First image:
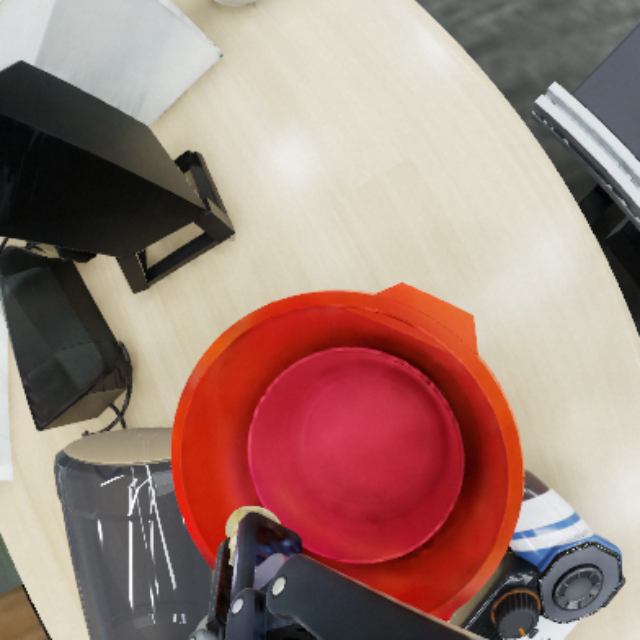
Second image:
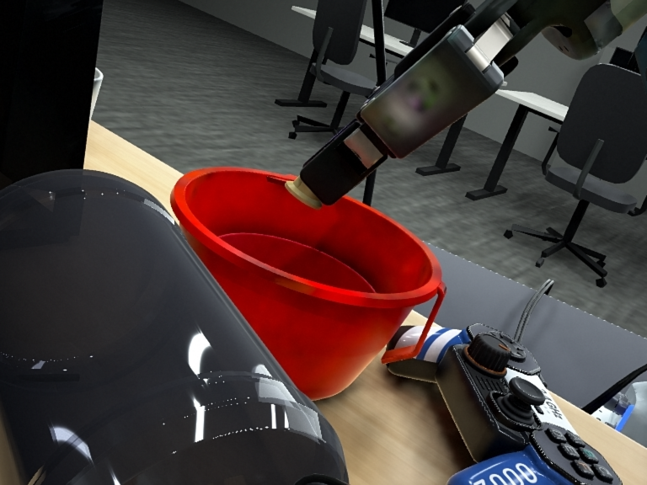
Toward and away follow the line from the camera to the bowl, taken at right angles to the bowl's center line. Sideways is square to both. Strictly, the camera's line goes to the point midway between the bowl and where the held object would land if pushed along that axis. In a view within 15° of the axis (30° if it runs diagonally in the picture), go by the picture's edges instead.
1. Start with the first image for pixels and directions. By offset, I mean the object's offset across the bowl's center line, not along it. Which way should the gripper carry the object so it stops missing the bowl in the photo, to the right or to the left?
It should carry it to the right.

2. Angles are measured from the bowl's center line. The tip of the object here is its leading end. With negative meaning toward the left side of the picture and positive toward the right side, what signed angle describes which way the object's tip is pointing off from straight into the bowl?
-15°

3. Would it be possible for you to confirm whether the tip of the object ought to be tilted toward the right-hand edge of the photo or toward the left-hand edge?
It ought to be tilted toward the right-hand edge.

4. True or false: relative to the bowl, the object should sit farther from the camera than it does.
False

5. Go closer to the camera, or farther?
Closer.
